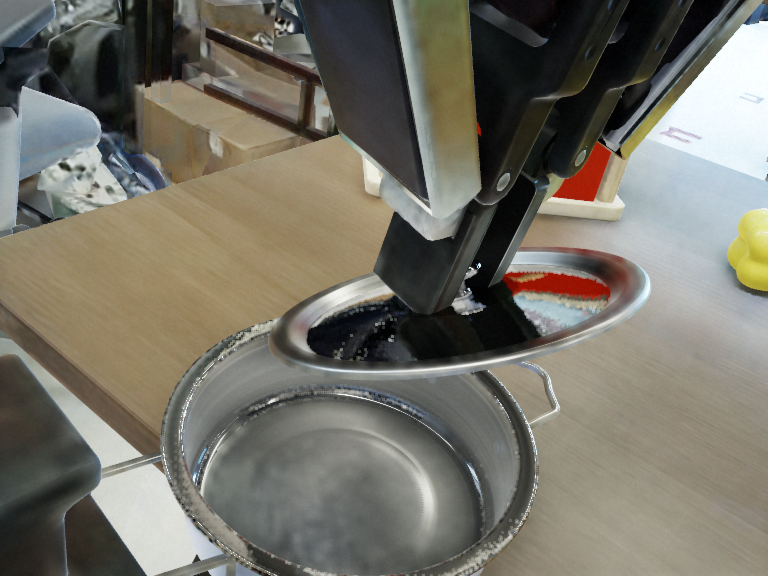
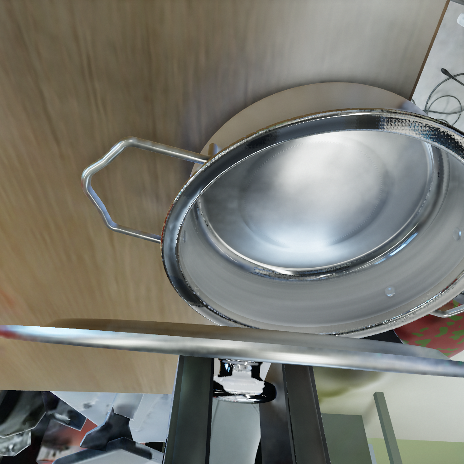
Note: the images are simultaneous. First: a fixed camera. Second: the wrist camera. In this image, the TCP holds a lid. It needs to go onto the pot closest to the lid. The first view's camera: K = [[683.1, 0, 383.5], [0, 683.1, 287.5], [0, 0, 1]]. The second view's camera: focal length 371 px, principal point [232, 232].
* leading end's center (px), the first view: [453, 308]
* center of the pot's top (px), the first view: [355, 422]
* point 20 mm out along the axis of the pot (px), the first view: [366, 365]
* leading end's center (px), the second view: [241, 338]
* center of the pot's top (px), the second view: [325, 264]
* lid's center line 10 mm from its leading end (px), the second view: [238, 385]
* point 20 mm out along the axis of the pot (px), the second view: [337, 322]
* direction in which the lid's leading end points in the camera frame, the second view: [0.08, -0.95, 0.31]
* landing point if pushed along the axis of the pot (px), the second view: [241, 244]
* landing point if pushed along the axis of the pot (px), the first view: [432, 391]
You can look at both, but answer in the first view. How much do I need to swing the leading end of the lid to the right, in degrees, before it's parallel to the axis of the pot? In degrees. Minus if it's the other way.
-22
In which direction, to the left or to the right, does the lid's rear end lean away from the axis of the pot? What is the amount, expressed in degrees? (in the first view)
left, 22°
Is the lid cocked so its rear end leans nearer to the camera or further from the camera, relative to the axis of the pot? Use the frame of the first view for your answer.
further
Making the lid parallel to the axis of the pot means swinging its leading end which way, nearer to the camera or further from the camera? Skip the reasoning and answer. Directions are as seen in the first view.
further
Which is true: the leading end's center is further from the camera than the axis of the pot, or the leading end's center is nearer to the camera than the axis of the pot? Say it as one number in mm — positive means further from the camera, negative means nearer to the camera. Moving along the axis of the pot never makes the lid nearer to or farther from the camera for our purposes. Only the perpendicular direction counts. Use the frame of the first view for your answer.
19.2
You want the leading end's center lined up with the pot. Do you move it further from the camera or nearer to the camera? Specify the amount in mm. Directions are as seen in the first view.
nearer, 19.2 mm
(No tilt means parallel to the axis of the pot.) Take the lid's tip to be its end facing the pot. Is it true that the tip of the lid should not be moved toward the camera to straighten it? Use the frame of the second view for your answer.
Yes
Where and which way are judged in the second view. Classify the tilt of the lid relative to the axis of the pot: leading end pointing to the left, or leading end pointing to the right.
right
